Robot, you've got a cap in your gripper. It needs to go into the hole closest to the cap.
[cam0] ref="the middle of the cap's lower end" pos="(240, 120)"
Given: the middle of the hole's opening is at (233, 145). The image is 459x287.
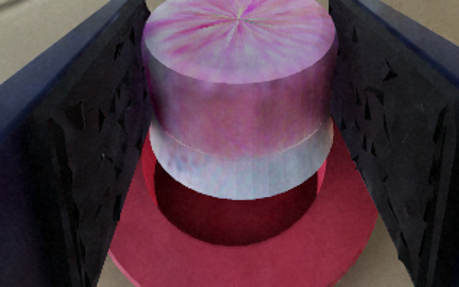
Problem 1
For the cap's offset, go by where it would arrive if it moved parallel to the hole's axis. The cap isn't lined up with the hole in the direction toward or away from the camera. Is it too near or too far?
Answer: Too far
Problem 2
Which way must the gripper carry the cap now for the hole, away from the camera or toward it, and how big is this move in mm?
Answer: Toward the camera, 1.8 mm.
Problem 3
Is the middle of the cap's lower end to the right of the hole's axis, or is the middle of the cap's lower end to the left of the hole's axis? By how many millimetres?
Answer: 2.0 mm right
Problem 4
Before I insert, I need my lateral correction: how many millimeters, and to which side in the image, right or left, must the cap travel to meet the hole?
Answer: 2.0 mm, left
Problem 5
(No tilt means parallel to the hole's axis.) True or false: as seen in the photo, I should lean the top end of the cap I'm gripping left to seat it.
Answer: True
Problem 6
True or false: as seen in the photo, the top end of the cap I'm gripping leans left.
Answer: False
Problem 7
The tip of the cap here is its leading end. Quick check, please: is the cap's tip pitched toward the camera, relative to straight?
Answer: Yes
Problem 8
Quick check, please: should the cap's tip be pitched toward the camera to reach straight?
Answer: No
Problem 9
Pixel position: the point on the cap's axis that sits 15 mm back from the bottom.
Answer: (240, 64)
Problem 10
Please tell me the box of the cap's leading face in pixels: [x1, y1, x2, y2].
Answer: [149, 65, 332, 199]
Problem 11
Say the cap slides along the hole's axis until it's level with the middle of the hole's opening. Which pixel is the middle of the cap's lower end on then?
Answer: (241, 137)
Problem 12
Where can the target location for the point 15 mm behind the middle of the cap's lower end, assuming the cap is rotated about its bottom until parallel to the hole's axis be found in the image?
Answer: (239, 84)
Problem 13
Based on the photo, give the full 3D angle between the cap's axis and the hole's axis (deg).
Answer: 19
